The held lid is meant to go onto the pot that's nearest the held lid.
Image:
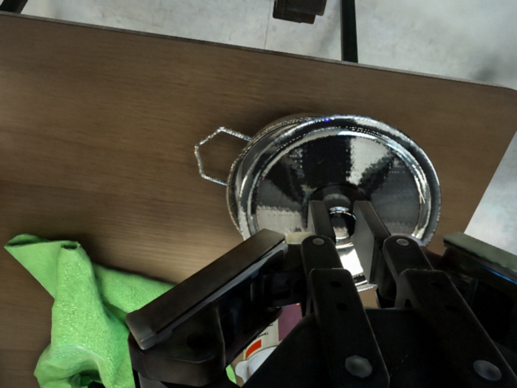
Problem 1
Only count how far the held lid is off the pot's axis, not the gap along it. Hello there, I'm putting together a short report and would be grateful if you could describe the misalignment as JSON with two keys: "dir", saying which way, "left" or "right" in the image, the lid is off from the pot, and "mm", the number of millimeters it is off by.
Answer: {"dir": "right", "mm": 12.3}

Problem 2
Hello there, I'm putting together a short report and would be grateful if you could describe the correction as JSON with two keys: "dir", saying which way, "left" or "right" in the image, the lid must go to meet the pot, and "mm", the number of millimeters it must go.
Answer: {"dir": "left", "mm": 12.3}

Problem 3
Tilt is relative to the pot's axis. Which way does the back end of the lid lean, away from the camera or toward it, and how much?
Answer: Toward the camera, 5.8 degrees.

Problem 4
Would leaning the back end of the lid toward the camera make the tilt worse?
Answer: Yes

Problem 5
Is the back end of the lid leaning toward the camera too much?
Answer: Yes

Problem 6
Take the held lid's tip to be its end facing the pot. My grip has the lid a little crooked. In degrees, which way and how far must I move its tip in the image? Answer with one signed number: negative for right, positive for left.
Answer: 2.5°

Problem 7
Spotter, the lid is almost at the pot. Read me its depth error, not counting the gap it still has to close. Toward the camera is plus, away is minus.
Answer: +7.9 mm

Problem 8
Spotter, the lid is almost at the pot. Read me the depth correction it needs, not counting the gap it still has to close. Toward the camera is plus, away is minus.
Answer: -7.9 mm

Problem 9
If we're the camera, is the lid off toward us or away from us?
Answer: toward us
